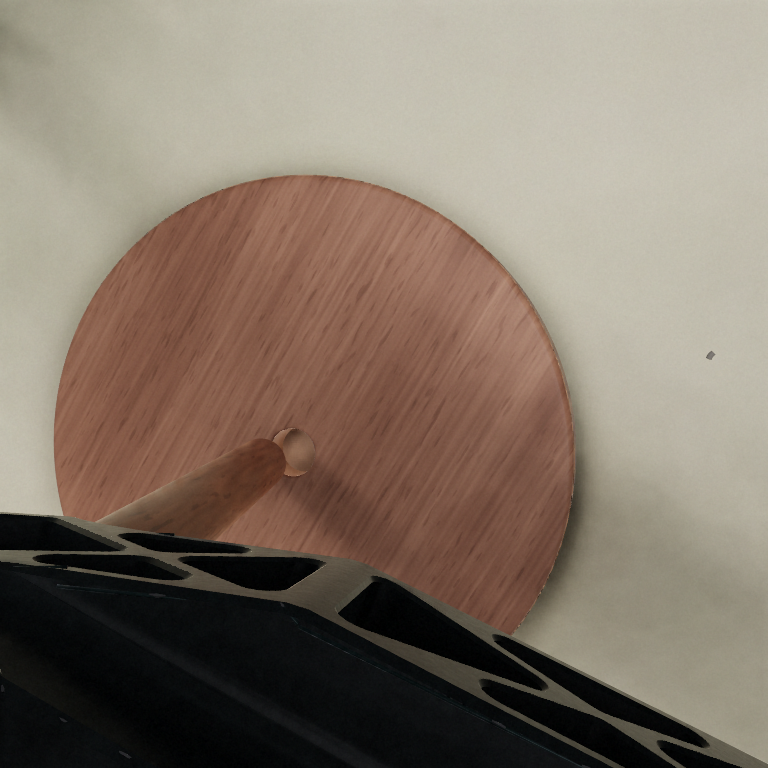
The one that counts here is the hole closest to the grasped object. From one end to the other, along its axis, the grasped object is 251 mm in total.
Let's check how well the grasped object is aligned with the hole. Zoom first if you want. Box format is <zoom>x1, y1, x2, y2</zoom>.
<zoom>110, 320, 370, 580</zoom>
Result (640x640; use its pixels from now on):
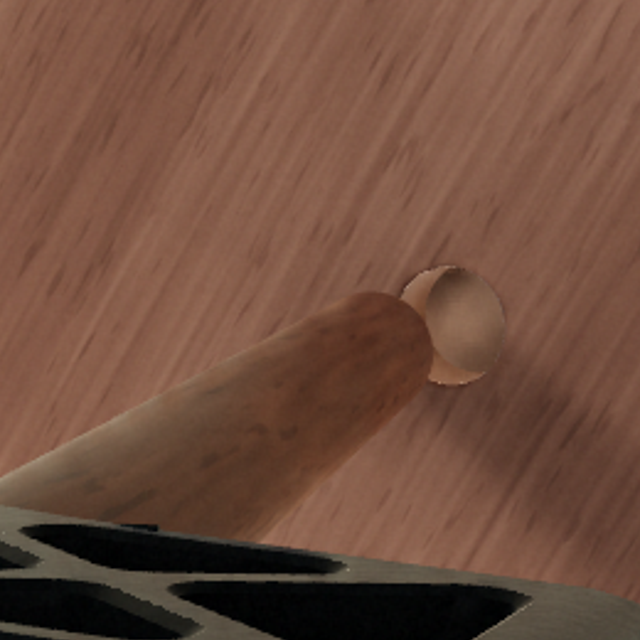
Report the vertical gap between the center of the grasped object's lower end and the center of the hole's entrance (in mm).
20 mm
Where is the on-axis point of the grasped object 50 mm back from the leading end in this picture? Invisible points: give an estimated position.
[254, 438]
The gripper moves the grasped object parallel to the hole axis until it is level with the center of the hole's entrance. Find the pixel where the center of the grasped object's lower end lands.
[446, 328]
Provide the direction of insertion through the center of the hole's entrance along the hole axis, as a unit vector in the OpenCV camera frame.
[0.25, -0.04, 0.97]
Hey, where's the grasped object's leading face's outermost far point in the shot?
[315, 371]
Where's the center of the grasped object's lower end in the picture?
[373, 351]
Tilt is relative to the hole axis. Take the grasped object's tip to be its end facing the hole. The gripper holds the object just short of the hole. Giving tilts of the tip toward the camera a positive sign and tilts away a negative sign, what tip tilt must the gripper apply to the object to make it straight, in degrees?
+12°
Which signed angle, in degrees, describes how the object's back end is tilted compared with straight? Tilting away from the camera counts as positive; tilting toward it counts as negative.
-12°
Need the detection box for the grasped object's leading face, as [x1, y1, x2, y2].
[311, 290, 434, 412]
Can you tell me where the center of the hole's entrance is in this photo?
[446, 326]
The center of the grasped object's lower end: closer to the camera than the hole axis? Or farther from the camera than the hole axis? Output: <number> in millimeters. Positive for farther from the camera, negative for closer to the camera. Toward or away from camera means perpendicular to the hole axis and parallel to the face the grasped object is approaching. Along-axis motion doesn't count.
0
